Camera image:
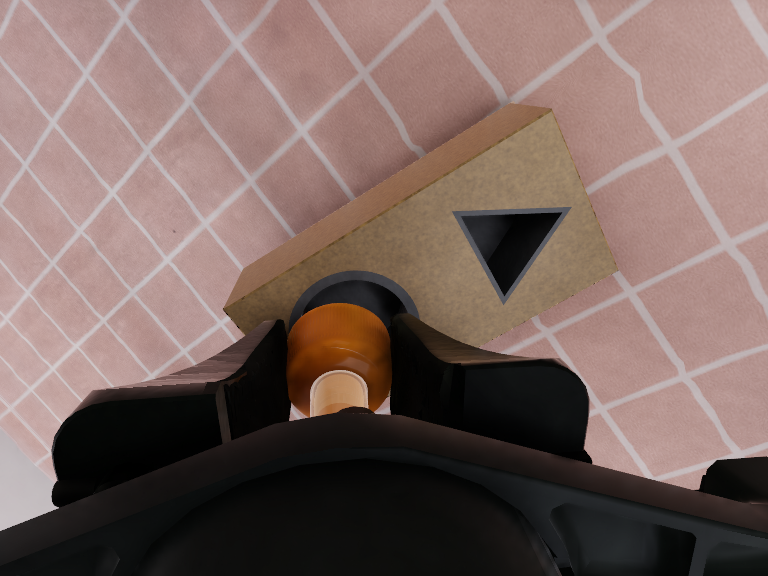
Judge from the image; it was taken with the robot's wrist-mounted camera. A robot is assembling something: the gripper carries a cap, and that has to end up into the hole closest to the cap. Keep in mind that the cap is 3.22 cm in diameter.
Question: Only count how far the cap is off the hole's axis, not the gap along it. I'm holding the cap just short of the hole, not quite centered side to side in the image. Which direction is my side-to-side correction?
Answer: Rightward.
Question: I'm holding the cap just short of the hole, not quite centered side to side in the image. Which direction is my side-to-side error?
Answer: Leftward.
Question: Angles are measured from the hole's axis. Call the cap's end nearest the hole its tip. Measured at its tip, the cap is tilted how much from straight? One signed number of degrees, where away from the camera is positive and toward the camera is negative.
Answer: -4°
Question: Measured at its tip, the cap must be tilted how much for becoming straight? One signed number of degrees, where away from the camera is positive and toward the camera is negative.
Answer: +4°
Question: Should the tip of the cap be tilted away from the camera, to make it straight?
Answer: Yes
